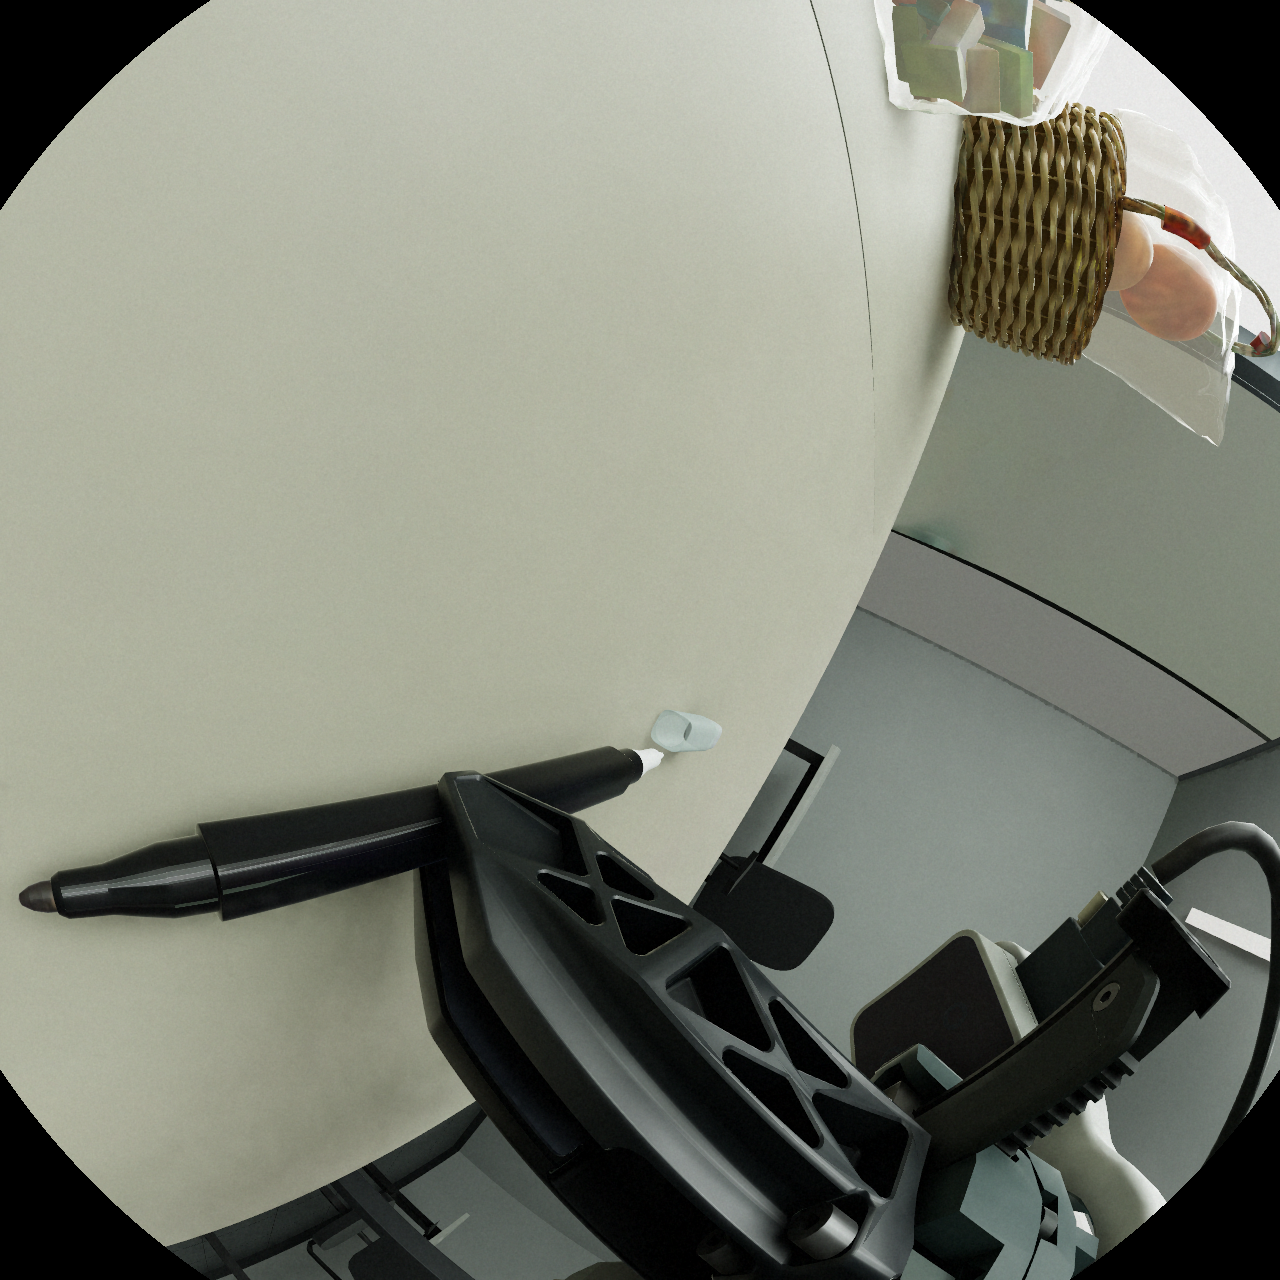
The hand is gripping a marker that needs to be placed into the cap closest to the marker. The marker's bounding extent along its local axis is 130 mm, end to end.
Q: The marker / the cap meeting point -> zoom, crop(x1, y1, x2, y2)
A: crop(590, 680, 730, 820)
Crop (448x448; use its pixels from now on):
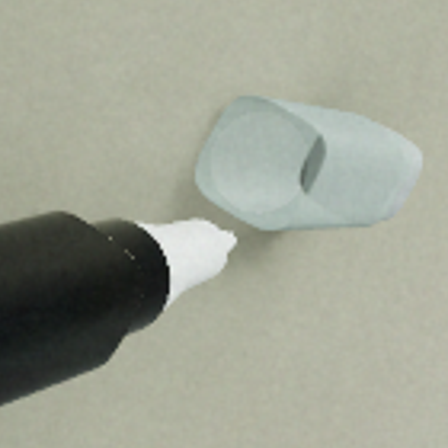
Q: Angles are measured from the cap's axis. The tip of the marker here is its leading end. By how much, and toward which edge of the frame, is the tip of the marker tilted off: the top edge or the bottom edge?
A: 8° toward the top edge
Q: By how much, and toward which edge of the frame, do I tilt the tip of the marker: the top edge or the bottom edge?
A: 8° toward the bottom edge
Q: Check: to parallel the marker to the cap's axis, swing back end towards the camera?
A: Yes
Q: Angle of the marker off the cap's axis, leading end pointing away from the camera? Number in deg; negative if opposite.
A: -5
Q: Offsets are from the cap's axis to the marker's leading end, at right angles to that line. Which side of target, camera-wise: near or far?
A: Near.
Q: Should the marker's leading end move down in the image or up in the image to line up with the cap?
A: Up
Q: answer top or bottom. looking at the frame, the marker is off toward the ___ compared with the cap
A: bottom
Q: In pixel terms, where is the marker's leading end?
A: [231, 238]
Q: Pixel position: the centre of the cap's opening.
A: [259, 162]
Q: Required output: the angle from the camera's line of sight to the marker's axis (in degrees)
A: 29
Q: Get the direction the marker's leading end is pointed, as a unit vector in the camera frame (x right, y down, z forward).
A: [0.49, 0.04, 0.87]
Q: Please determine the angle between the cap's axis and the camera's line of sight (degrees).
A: 21
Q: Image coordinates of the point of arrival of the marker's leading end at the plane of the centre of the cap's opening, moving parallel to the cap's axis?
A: [276, 237]
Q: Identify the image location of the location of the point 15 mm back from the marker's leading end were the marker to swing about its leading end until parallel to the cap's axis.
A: [152, 241]
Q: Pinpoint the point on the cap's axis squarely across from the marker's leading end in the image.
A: [213, 158]
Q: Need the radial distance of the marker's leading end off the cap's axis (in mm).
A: 6.6
